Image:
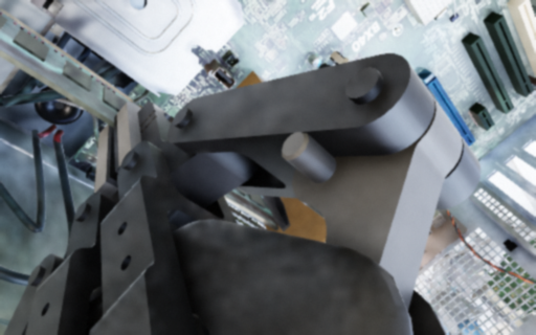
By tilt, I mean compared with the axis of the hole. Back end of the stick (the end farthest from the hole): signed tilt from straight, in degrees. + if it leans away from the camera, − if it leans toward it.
1.8°
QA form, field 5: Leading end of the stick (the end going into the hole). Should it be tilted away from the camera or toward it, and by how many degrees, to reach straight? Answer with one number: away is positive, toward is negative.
1.8°
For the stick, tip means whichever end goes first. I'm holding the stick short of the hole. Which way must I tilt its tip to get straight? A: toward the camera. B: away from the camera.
B
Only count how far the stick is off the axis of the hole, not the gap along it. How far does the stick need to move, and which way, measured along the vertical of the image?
3.7 mm toward the top
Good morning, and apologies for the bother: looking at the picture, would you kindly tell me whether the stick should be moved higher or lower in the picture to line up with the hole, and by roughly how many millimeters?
Higher, by 3.7 mm
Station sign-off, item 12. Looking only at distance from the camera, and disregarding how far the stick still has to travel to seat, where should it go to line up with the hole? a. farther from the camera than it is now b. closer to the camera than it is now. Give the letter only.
a
